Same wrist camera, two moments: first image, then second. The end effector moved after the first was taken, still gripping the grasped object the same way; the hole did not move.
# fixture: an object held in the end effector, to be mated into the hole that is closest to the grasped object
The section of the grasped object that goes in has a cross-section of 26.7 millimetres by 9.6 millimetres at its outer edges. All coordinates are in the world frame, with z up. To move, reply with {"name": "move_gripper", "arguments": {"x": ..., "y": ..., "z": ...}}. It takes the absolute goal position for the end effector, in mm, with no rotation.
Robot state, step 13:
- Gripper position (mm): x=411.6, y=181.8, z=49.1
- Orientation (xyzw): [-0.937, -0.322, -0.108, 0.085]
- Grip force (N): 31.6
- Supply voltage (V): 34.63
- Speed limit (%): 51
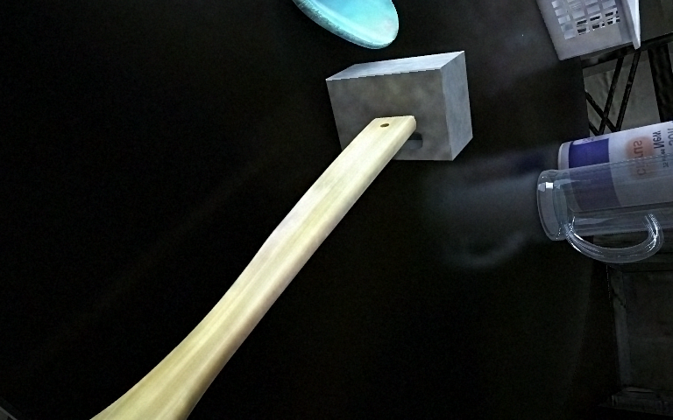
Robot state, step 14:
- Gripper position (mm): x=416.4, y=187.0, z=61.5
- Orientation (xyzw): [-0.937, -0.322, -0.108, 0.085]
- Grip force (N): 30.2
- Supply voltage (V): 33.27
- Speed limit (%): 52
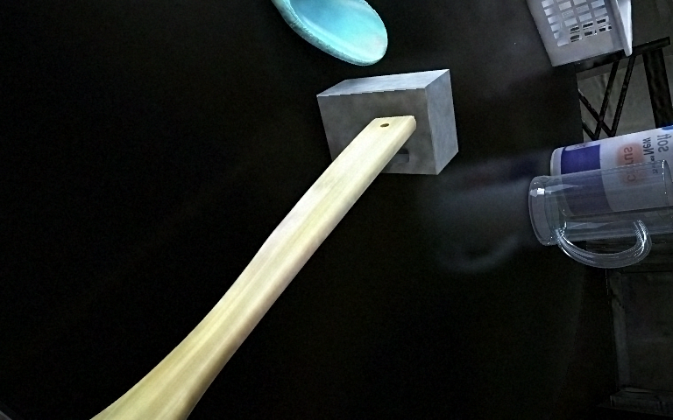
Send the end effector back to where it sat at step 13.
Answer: {"name": "move_gripper", "arguments": {"x": 411.6, "y": 181.8, "z": 49.1}}
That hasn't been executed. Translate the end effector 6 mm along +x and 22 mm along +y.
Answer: {"name": "move_gripper", "arguments": {"x": 422.4, "y": 209.0, "z": 61.5}}
